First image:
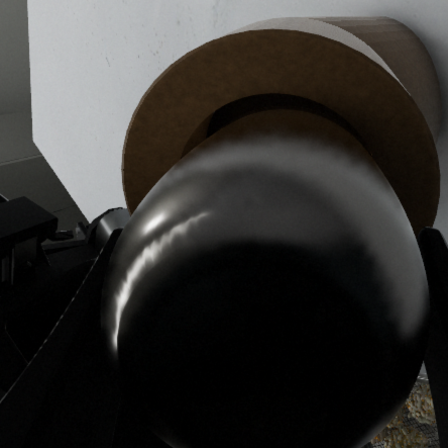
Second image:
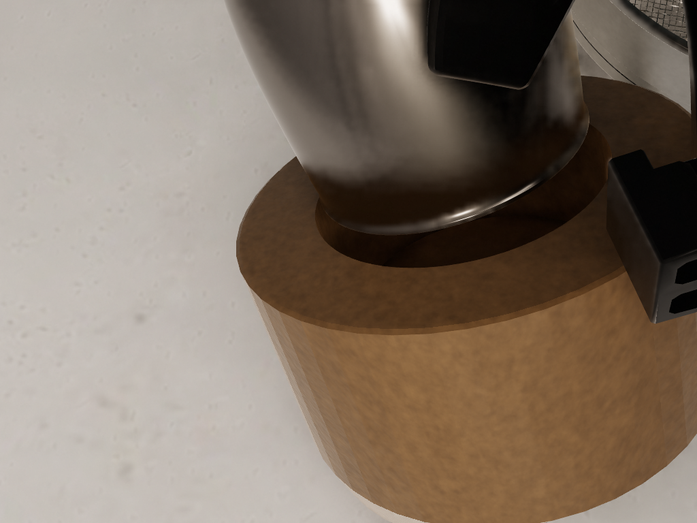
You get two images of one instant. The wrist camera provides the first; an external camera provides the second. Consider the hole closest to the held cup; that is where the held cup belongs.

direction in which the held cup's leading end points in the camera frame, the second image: [0.35, 0.78, 0.52]
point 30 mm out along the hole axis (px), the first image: [265, 238]
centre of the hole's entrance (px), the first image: [277, 192]
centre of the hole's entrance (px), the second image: [457, 177]
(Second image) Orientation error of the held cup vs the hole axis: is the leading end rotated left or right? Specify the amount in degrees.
right, 5 degrees
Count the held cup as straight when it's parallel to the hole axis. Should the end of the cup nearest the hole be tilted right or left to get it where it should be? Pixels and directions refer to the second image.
left
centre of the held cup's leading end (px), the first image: [285, 201]
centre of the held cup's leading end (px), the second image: [449, 153]
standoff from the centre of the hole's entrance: 5.4 mm
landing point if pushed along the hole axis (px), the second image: [453, 171]
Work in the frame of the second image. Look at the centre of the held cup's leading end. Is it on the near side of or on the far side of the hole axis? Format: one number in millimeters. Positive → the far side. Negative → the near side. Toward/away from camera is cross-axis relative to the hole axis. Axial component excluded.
3.8
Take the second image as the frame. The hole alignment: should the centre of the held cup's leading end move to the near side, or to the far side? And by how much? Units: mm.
near side, 3.8 mm
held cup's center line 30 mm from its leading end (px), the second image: [412, 45]
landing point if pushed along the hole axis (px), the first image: [286, 194]
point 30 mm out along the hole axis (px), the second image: [430, 68]
